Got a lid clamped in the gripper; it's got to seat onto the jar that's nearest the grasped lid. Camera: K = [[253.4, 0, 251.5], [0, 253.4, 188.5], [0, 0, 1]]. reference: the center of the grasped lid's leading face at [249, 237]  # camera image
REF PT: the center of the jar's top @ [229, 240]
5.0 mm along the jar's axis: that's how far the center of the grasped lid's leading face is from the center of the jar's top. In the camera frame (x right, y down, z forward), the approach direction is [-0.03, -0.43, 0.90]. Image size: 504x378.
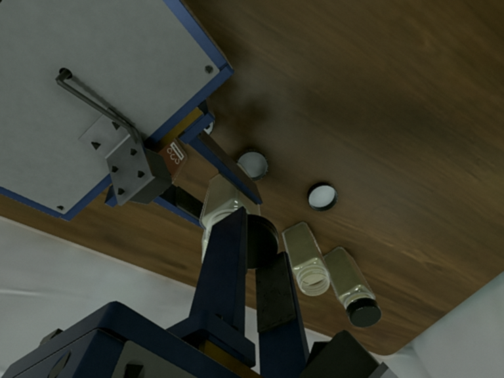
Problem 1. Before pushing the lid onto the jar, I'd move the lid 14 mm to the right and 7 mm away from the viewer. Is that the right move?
Not yet. That move goes the wrong way. Tilt the lid's rear end 3° to the right and 5° toward the viewer, pivoting on its leading end. Shift the lid 14 mm to the left and 7 mm away from the viewer. Then push it straight on.
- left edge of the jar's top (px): [205, 240]
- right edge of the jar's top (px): [254, 240]
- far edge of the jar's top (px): [230, 259]
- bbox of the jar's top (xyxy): [205, 219, 253, 258]
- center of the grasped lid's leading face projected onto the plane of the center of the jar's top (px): [249, 232]
